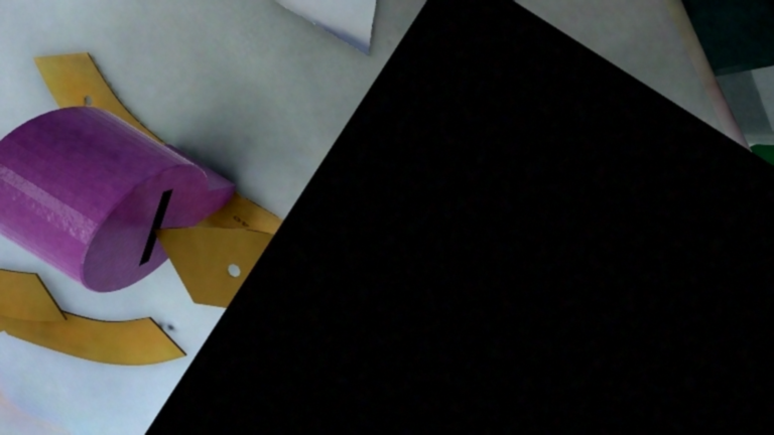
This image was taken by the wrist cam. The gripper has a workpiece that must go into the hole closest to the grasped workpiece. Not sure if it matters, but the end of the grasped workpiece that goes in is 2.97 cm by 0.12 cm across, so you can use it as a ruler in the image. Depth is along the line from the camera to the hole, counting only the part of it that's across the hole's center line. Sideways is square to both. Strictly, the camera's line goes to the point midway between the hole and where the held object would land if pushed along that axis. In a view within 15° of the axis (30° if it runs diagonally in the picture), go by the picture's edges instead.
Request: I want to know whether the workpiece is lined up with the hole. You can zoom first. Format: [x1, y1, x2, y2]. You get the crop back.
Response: [70, 130, 250, 310]
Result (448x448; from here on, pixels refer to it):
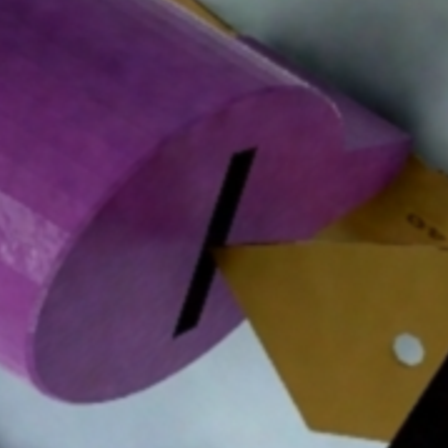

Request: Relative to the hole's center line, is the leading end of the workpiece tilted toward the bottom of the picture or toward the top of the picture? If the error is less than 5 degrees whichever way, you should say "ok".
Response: ok

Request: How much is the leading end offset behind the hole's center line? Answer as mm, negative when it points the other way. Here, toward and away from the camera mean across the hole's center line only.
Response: -3.9

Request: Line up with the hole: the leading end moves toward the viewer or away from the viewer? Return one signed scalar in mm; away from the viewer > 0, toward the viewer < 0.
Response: 3.9

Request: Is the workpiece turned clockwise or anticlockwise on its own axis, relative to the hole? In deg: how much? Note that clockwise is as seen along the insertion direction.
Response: Clockwise, 8 degrees
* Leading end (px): (210, 246)
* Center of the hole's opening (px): (213, 245)
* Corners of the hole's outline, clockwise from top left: (232, 154), (257, 146), (197, 326), (172, 339)
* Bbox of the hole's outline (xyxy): [172, 146, 257, 339]
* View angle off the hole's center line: 64 degrees
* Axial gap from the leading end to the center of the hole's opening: 1.7 mm
